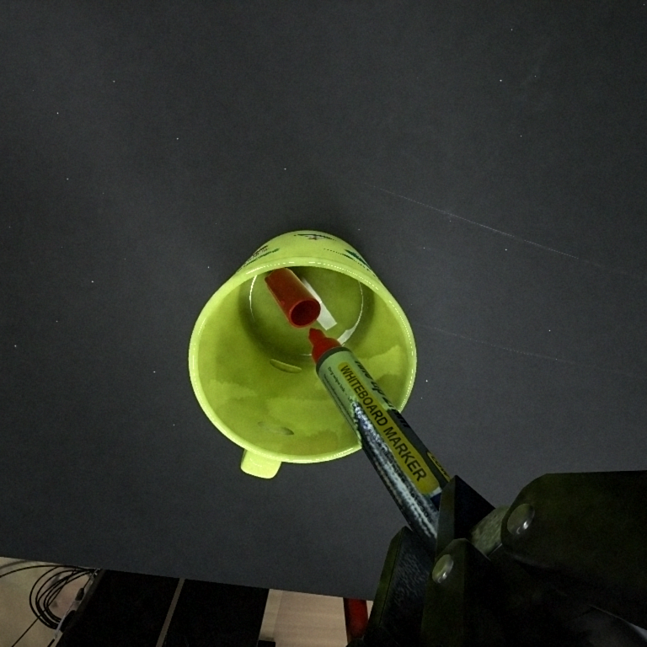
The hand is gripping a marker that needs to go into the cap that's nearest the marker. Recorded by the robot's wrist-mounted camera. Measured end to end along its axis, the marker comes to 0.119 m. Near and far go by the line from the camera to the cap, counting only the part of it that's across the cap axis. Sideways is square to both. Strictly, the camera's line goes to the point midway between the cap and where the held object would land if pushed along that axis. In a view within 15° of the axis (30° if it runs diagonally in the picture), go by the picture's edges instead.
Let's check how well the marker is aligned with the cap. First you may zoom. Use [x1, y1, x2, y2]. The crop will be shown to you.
[240, 290, 350, 400]
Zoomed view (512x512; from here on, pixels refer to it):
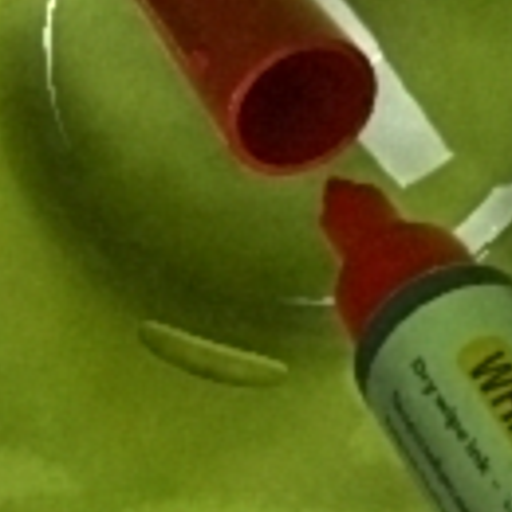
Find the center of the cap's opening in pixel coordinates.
(303, 109)
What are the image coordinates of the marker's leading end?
(330, 181)
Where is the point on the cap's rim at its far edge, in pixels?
(332, 149)
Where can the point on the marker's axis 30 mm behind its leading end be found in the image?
(455, 360)
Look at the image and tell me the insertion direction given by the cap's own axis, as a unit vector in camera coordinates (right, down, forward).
[-0.44, -0.56, 0.70]
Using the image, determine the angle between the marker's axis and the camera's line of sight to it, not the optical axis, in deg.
41.2°
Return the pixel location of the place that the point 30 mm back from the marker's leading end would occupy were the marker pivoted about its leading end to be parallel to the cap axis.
(469, 368)
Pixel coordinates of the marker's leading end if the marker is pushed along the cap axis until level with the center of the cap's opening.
(288, 124)
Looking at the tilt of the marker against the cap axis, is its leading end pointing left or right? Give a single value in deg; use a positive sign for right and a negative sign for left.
+1.0
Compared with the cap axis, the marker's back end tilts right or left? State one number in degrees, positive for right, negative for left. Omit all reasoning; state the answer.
-1.0
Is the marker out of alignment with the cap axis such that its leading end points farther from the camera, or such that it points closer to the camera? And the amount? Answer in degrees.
farther, 4.2°
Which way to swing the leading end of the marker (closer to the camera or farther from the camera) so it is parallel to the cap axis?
closer
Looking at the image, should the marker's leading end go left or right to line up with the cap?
right
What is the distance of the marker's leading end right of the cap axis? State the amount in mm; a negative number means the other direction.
-2.2
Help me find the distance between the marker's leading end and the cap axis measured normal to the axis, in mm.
2.3 mm
